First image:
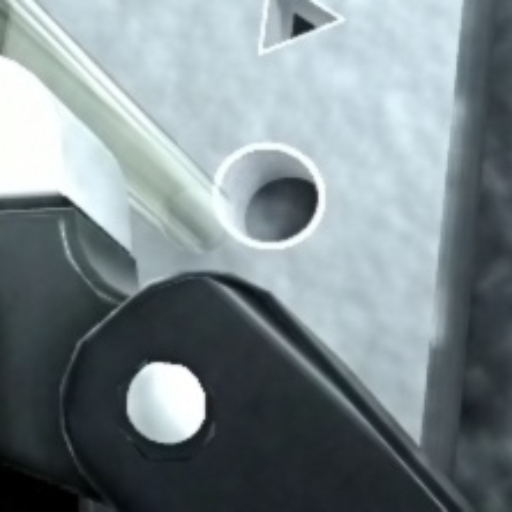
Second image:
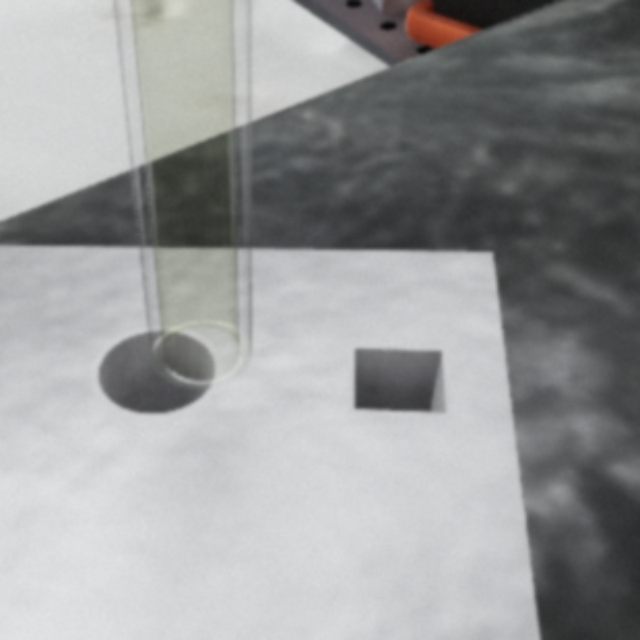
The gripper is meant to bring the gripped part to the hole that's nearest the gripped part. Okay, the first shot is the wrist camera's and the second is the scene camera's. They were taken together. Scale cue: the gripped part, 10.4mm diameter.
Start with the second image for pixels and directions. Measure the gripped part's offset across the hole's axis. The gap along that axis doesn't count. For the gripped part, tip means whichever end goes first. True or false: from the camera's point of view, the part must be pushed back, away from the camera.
True
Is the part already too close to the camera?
Yes
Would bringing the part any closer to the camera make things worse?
Yes
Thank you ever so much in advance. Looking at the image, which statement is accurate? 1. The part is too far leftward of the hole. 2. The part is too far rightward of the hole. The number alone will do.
2
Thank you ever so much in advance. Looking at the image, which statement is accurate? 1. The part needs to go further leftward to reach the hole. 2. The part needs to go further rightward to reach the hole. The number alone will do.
1
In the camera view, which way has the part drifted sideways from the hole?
To the right
